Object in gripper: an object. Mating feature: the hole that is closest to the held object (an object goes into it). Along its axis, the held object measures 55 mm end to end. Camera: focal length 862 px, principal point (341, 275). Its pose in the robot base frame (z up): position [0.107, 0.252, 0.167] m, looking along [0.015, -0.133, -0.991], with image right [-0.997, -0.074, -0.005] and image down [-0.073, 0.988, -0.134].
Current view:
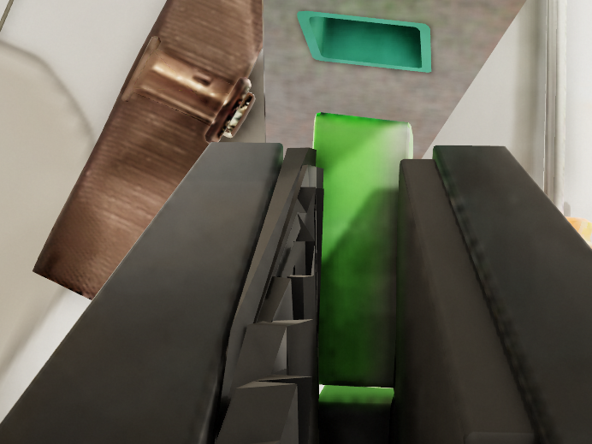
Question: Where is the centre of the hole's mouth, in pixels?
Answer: (369, 43)
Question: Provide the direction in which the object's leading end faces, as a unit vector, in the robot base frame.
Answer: [0.03, -1.00, 0.07]
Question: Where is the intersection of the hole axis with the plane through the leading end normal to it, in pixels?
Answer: (363, 118)
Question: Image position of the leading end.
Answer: (366, 119)
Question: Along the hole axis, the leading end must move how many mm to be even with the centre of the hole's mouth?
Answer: 8 mm
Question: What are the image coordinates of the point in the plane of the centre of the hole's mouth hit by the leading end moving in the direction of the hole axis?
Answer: (372, 44)
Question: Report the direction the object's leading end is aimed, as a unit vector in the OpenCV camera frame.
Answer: [0.05, -1.00, 0.07]
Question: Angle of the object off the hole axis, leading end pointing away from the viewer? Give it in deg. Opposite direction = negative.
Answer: -3.8
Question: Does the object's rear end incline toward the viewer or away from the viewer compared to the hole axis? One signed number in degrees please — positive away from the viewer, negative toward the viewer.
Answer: 3.8
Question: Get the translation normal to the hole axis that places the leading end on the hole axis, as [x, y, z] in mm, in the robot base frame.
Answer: [0.3, 0.0, 0.2]
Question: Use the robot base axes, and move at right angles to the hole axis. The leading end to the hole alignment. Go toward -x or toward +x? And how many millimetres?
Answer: 0 mm
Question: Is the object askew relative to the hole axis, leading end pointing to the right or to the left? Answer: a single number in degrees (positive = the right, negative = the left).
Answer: -1.6
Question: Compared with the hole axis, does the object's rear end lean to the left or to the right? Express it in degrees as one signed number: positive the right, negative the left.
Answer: 1.6
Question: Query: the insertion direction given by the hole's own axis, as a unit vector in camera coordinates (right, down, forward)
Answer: [0.07, -0.99, 0.13]
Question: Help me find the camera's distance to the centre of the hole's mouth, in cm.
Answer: 8.7 cm
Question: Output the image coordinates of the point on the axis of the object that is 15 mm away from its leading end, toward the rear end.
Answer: (359, 274)
